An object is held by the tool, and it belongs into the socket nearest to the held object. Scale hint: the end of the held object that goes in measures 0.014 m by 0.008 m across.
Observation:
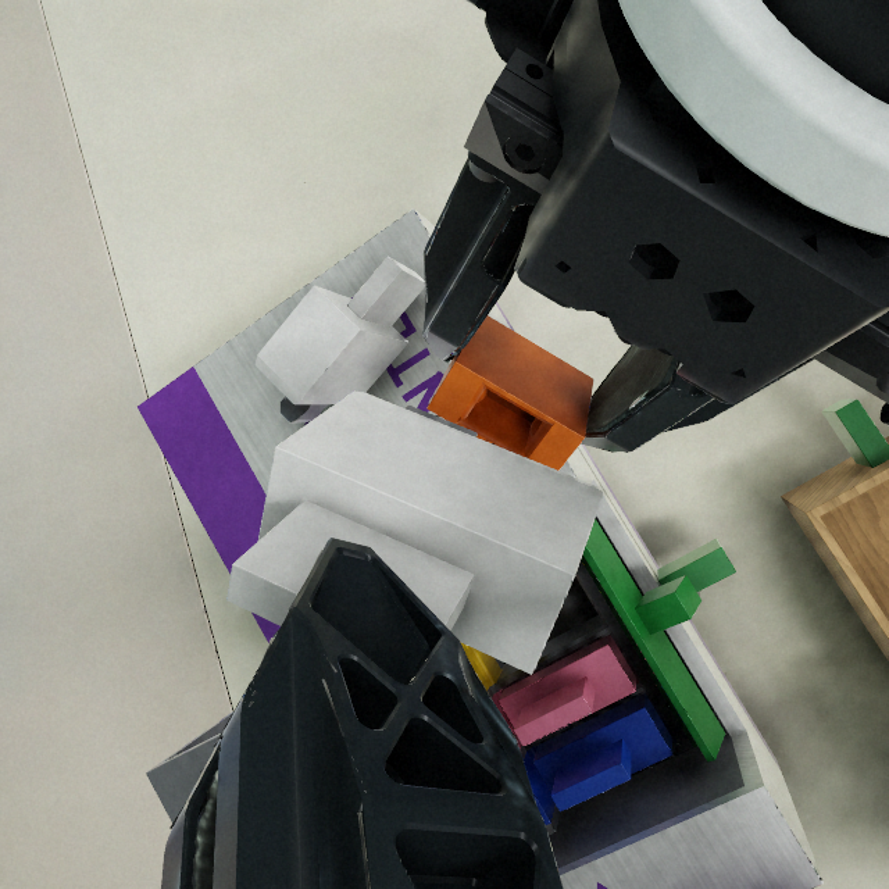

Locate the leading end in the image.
(442, 431)
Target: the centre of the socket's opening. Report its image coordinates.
(504, 422)
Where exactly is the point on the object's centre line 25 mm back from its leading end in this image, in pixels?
(389, 487)
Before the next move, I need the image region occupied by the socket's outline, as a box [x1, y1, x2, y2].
[461, 386, 548, 456]
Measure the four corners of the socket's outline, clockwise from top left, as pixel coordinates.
(483, 386), (548, 424), (524, 456), (461, 420)
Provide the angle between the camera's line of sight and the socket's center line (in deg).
32
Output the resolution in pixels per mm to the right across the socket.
4.7
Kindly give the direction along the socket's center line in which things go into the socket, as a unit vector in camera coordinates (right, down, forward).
[0.23, -0.53, 0.81]
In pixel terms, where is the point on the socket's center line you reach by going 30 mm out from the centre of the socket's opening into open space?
(477, 506)
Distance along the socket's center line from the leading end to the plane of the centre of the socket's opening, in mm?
22.4 mm
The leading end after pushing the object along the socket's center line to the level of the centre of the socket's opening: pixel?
(466, 376)
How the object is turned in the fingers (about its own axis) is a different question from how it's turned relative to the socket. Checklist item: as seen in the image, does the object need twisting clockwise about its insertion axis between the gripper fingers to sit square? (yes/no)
Yes
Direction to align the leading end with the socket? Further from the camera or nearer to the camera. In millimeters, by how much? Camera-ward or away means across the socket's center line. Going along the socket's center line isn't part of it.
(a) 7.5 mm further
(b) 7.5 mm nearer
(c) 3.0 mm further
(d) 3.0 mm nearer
a
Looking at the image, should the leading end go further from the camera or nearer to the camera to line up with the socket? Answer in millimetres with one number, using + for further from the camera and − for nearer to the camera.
7.5
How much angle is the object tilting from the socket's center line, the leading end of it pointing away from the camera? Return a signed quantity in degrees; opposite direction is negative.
8
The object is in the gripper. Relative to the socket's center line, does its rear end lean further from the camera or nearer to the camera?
nearer
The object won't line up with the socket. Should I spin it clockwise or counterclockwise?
Spin it 14° clockwise.
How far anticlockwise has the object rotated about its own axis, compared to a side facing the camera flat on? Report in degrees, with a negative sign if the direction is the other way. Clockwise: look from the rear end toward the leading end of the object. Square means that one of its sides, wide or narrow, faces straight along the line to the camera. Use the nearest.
24
